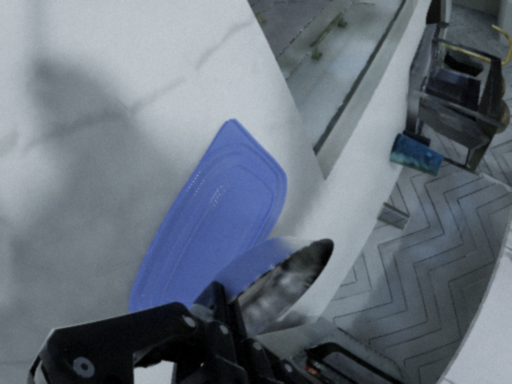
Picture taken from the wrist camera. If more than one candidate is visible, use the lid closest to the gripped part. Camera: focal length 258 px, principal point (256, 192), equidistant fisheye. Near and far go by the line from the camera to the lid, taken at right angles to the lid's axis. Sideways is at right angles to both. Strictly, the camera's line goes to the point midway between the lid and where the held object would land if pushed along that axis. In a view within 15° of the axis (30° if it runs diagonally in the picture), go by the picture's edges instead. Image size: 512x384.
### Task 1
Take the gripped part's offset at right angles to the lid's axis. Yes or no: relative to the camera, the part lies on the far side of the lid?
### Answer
Yes

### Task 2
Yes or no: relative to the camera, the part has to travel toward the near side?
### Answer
Yes

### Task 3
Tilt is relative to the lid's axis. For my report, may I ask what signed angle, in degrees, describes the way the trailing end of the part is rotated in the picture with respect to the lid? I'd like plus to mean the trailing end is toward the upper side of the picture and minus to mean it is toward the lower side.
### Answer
-11°

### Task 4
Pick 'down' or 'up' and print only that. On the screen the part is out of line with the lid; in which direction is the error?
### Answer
down
